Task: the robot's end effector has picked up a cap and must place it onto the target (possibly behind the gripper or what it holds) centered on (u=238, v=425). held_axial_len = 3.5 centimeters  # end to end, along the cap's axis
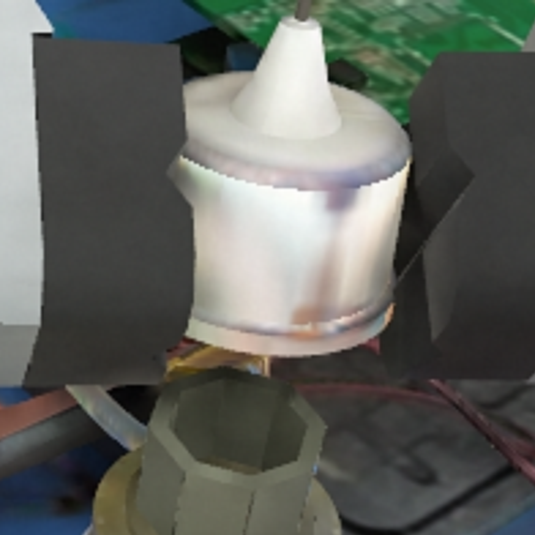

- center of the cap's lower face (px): (259, 284)
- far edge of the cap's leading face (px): (272, 224)
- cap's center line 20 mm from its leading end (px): (301, 10)
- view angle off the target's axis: 49 deg
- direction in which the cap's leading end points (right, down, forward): [-0.10, 0.76, 0.64]
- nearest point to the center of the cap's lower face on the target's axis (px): (262, 308)
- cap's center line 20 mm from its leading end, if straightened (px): (311, 34)
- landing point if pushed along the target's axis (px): (235, 402)
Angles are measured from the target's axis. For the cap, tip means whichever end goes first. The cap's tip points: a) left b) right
b
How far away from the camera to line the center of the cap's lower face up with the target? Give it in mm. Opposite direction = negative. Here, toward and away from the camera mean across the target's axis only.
-3
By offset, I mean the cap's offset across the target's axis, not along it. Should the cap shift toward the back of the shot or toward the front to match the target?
Toward the front
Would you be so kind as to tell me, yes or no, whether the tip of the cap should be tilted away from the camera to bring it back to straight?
Yes
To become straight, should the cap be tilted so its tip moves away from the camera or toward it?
It should be tilted so its tip moves away from the camera.
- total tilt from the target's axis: 9 deg
